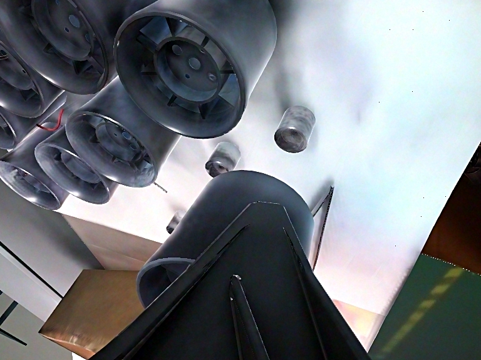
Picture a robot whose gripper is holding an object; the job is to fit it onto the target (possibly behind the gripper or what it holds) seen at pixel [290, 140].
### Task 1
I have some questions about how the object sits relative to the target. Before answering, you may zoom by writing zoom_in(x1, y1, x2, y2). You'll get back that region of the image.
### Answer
zoom_in(130, 100, 330, 300)
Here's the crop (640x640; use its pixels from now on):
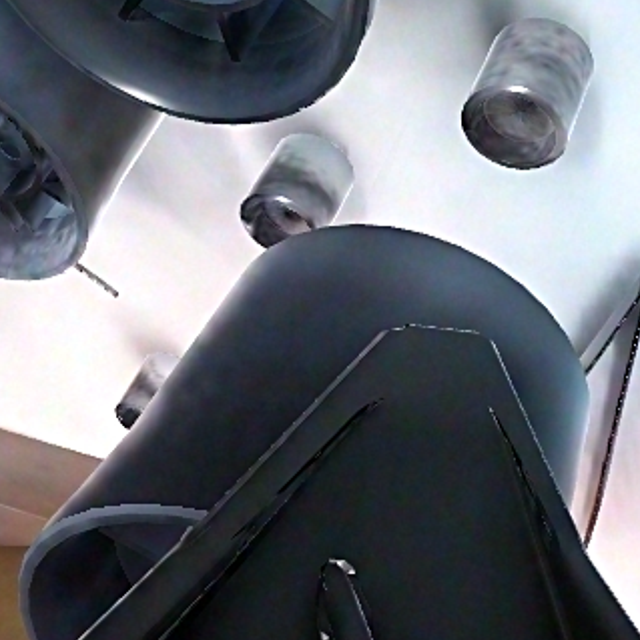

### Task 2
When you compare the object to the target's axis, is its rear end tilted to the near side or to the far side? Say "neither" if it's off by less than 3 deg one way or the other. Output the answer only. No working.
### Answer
Near side

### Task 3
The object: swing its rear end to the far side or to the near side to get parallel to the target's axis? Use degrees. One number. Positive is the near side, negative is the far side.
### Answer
-11

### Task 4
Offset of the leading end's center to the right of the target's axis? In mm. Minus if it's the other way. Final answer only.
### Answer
-1.0

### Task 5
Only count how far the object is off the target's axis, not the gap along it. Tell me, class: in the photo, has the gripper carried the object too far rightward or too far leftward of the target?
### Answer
It has carried it too far leftward.

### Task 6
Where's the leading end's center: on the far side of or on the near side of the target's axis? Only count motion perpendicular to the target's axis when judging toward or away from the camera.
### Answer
Far side
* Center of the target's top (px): (511, 131)
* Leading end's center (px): (399, 379)
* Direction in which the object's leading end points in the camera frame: [0.32, -0.58, 0.75]
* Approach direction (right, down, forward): [0.36, -0.71, 0.61]

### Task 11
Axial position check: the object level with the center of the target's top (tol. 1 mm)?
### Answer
No
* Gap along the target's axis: 49.4 mm
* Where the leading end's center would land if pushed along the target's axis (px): (498, 147)
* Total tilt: 11 deg
